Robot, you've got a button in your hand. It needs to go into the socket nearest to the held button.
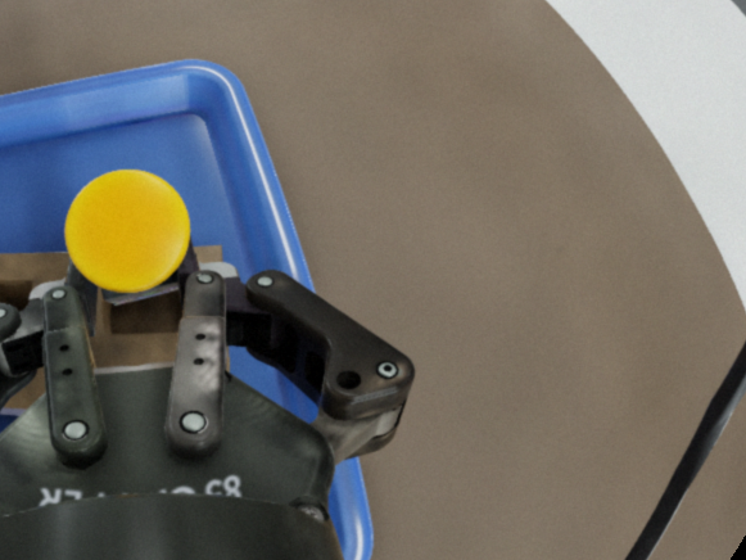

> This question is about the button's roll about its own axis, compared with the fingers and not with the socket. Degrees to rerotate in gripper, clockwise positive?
+8°

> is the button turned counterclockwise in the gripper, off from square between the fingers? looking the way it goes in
yes

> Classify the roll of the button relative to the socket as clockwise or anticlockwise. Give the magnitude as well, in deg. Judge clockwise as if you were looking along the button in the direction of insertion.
Anticlockwise, 13°

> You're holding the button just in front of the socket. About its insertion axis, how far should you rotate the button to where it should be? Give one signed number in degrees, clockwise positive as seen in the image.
+13°

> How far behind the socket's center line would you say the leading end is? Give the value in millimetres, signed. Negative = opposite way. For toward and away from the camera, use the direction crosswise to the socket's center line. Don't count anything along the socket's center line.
5.0

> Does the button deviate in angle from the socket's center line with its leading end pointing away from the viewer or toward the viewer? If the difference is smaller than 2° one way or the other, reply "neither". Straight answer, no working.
Away
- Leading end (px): [143, 266]
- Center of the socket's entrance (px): [142, 300]
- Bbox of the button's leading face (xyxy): [98, 227, 189, 306]
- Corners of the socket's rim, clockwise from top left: [102, 269], [183, 266], [185, 332], [100, 334]
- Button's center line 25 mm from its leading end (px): [139, 257]
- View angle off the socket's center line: 20°
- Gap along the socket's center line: 27.5 mm
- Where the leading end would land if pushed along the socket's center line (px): [148, 288]
